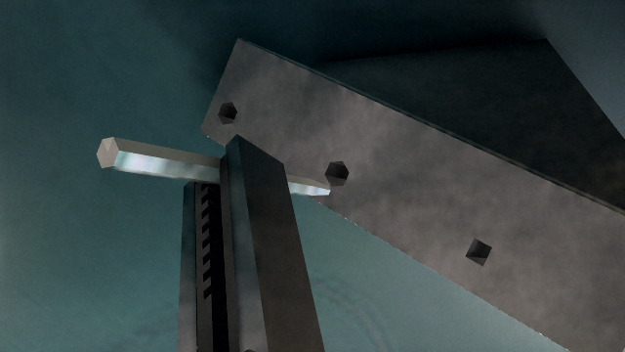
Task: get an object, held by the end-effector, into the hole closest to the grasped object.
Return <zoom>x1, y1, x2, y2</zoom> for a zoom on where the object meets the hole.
<zoom>260, 120, 370, 230</zoom>
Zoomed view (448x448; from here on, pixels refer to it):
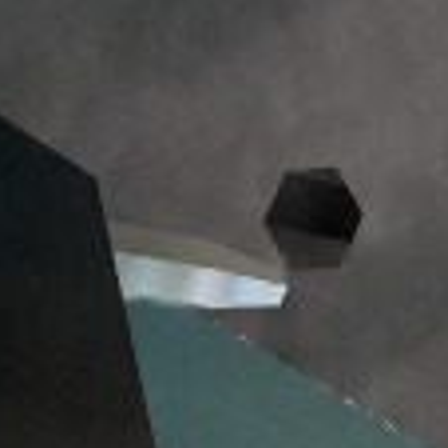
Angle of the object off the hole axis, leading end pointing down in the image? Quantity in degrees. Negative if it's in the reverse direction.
0
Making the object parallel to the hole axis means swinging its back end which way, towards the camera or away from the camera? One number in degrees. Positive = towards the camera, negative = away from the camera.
0
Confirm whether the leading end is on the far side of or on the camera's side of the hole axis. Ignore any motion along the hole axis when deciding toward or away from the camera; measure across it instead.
camera's side
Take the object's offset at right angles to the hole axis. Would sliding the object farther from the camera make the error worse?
No
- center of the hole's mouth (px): (312, 219)
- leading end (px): (271, 288)
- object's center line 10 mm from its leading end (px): (174, 271)
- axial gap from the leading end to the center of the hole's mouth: 5.7 mm
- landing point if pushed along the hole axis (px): (323, 298)
